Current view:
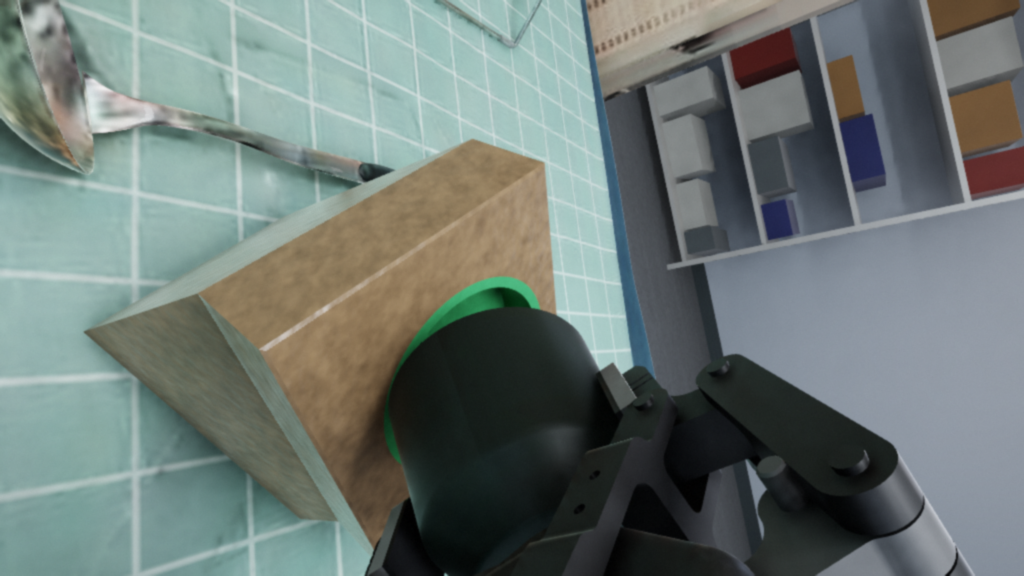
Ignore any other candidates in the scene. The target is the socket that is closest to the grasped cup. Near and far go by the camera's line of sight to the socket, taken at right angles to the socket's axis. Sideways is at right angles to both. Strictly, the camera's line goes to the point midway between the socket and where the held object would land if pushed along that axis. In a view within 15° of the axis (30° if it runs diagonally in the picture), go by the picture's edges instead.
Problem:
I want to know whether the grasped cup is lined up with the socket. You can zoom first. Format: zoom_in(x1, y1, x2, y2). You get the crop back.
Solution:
zoom_in(210, 36, 750, 576)
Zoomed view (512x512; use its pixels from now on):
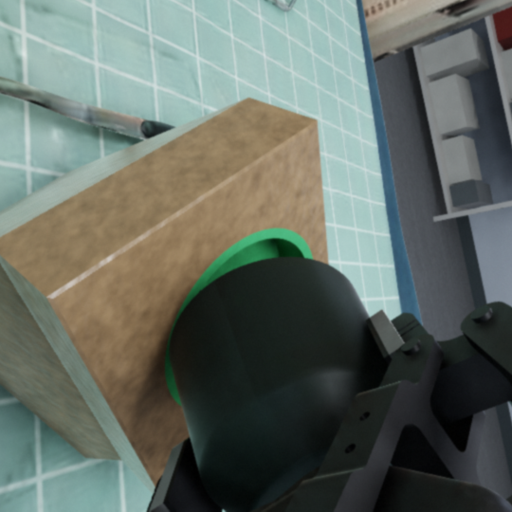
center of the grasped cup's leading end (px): (269, 338)
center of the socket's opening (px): (248, 322)
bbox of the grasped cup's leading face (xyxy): [169, 256, 360, 406]
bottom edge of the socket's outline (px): (196, 401)
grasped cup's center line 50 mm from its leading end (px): (311, 447)
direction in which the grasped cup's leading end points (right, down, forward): [-0.29, -0.54, 0.79]
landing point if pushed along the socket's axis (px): (233, 314)
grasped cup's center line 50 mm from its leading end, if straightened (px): (376, 410)
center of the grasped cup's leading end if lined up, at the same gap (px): (283, 345)

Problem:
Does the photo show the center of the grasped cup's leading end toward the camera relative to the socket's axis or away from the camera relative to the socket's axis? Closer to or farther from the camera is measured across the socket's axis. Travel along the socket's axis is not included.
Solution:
toward

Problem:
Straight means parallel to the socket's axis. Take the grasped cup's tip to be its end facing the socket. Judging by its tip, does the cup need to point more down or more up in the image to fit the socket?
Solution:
down

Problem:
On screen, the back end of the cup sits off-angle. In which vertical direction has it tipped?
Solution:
Down

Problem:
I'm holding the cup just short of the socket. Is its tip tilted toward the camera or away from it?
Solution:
Away from the camera.

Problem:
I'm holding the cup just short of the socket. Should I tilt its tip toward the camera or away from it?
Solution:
Toward the camera.
